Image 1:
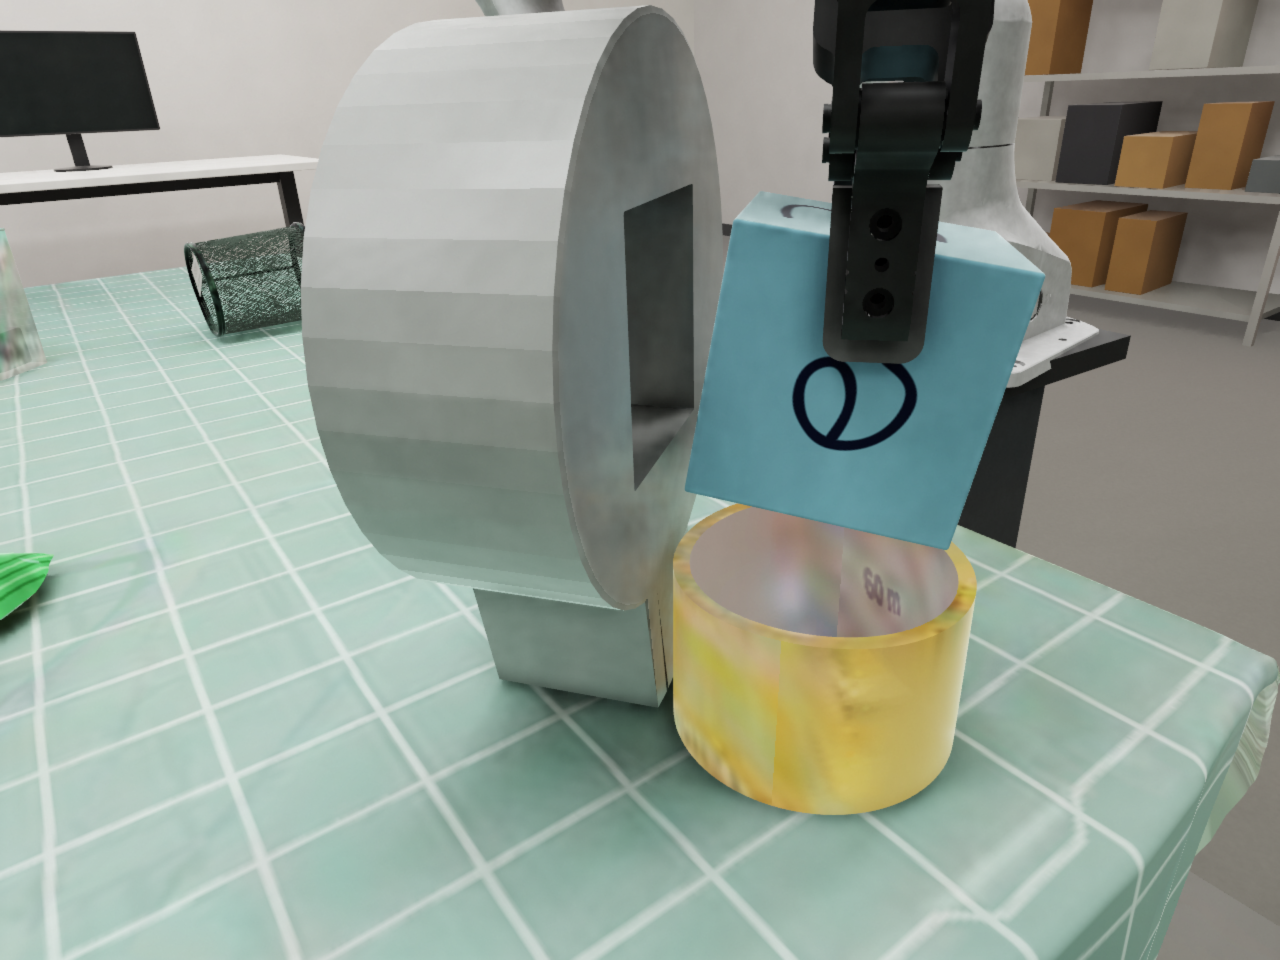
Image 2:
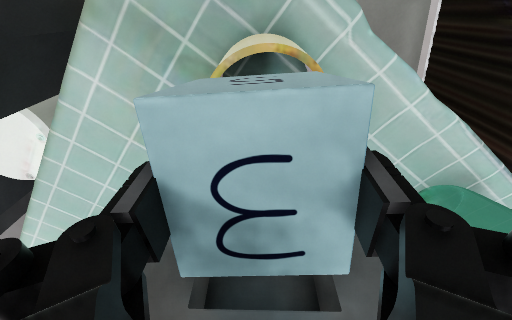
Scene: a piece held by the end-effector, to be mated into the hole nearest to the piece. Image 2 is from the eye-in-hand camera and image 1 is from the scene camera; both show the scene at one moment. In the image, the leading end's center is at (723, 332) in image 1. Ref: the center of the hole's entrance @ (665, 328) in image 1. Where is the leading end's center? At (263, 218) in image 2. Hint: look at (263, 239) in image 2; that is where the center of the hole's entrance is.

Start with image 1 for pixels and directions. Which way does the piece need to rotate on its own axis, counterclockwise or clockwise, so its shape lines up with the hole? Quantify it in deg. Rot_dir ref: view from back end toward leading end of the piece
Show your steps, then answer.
Across its leading end, its midline runs from (701, 446) to (747, 202)
Matched to the hole, that would run from (702, 445) to (747, 202)
So it's rolled about 1° clockwise
=> counterclockwise, 1°
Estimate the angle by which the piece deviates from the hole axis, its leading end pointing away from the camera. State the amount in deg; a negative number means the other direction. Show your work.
If it were straight, the piece would be seen about 79° from end-on
It's seen about 86° from end-on
Its back end leans 86 - 79 = 7° away from the camera, so its leading end points toward the camera
=> -7
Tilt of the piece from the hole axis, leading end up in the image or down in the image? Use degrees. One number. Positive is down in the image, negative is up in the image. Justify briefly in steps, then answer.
Leading end at (723, 332)
50 mm back along its center line: (904, 368)
If it were straight, that would be at (910, 341)
The difference has a component of 27.7 px down in the image
At about 3.81 px/mm, that's 27.7 / 3.81 = 7.3 mm
Its back end leans asin(7.3 / 50) = 8° that way, so its leading end points up in the image
=> -8
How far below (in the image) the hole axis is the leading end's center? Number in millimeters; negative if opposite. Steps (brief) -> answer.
Leading end at (723, 332), hole at (665, 328)
Gap along the axis ≈ 16.7 mm
Pushed straight in, it lands at (665, 329)
Its miss has a component of 1.1 px down in the image
Scale that way ≈ 3.58 px/mm
Offset = 1.1 / 3.58 = 0.3 mm
=> 0.3
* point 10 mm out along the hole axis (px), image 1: (699, 330)
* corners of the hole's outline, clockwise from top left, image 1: (623, 211), (692, 183), (694, 409), (634, 492)
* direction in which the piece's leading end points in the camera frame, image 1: [-0.97, -0.22, 0.14]
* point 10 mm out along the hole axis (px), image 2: (264, 227)
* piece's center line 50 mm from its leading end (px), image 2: (257, 125)
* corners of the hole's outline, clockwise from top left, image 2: (214, 195), (310, 197), (342, 311), (187, 308)
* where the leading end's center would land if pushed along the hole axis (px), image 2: (262, 239)
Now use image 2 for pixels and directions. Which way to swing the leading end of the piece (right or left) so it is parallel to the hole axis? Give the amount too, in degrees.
left, 5°
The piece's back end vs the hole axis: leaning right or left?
left
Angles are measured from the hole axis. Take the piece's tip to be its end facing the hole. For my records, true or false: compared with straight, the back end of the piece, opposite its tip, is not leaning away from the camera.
False
